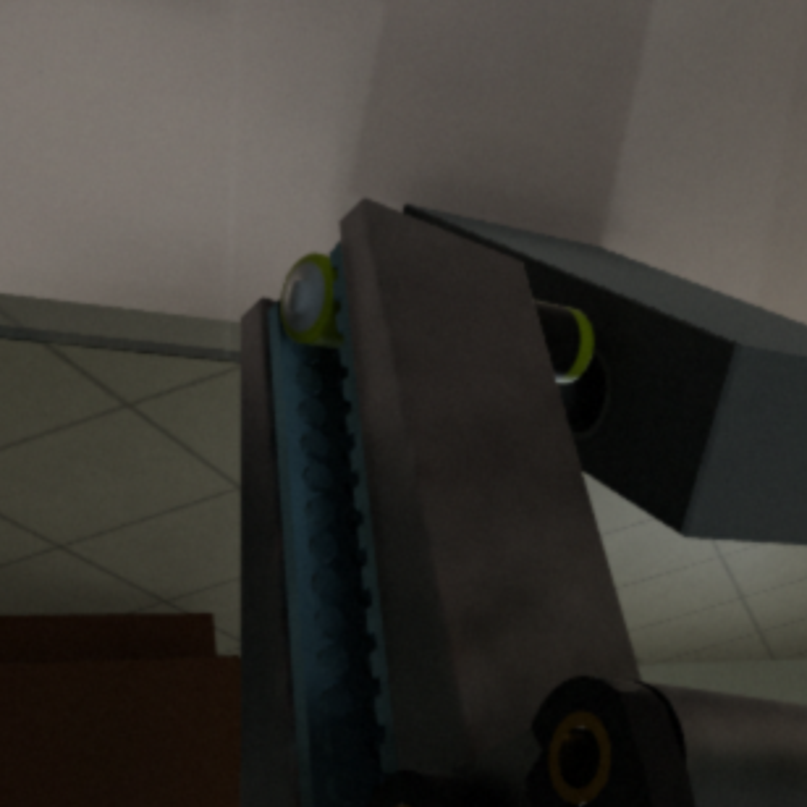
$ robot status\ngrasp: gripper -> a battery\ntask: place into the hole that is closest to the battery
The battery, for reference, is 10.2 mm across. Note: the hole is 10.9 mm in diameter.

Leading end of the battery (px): (568, 346)
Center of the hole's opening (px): (581, 393)
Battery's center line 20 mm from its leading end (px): (458, 326)
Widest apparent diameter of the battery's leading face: 75 px
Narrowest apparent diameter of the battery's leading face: 54 px
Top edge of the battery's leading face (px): (574, 308)
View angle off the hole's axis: 54°
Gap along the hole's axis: 3.3 mm
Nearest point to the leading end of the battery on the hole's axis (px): (562, 390)
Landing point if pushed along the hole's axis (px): (588, 349)
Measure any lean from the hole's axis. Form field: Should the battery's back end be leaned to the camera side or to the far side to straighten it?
The back end should be leaned 11° to the far side.
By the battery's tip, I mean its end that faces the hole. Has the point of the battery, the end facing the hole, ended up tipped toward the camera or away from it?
Away from it
